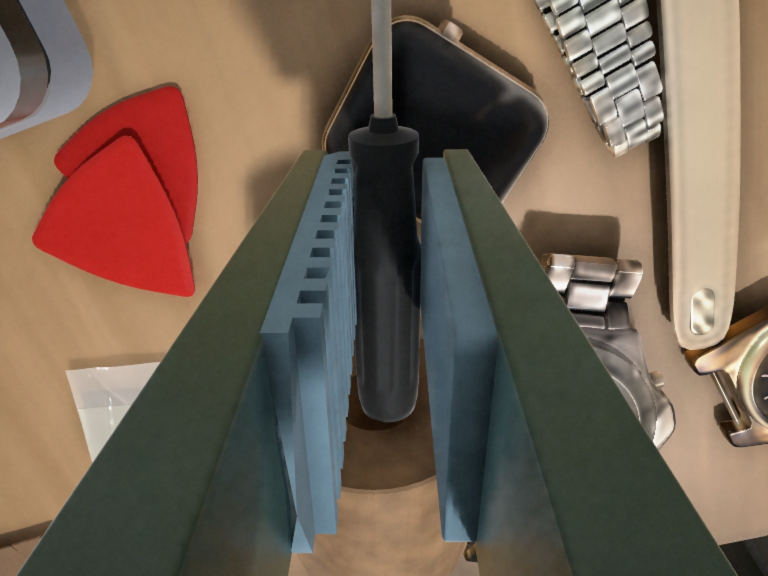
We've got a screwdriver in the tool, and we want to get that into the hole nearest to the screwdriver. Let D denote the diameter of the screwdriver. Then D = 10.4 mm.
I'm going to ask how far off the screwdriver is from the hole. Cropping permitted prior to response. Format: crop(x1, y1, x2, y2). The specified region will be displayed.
crop(220, 230, 560, 570)
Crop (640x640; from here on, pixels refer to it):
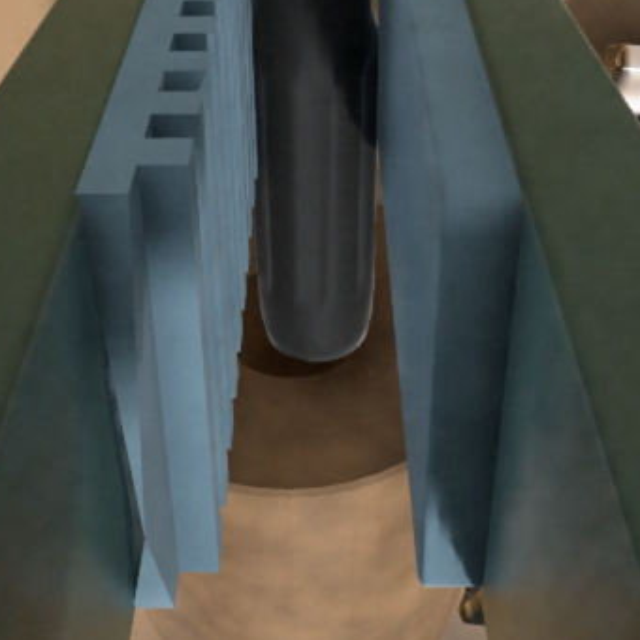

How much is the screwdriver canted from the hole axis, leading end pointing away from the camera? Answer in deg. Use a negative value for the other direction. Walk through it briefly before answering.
Leading end at (316, 333)
30 mm back along its center line: (311, 46)
If it were straight, that would be at (311, 59)
The difference has a component of 13.6 px away from the camera
At about 6.93 px/mm, that's 13.6 / 6.93 = 2.0 mm
Its tail end leans asin(2.0 / 30) = 4° that way, so its leading end points toward the camera
So: -4

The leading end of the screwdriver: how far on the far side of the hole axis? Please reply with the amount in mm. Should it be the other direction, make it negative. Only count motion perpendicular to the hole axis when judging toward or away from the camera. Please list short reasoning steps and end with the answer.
Leading end at (316, 333), hole at (293, 317)
Gap along the axis ≈ 2.5 mm
Pushed straight in, it lands at (317, 352)
Its miss has a component of 35.1 px toward the camera
Scale that way ≈ 7.86 px/mm
Offset = 35.1 / 7.86 = 4.5 mm
So: -4.5

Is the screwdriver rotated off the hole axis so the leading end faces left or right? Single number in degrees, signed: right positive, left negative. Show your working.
Leading end at (316, 333)
30 mm back along its center line: (311, 46)
If it were straight, that would be at (311, 59)
The difference has a component of 1.0 px right
At about 13.03 px/mm, that's 1.0 / 13.03 = 0.1 mm
Its tail end leans asin(0.1 / 30) = 0° that way
So: 0

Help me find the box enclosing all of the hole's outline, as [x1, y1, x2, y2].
[217, 265, 369, 377]

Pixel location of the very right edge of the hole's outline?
(369, 315)

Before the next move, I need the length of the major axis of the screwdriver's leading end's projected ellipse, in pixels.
102 px

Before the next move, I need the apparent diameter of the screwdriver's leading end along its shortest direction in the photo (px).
71 px

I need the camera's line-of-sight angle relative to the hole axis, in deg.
44 degrees

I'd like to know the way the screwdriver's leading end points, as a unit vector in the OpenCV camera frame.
[0.02, 0.85, 0.52]
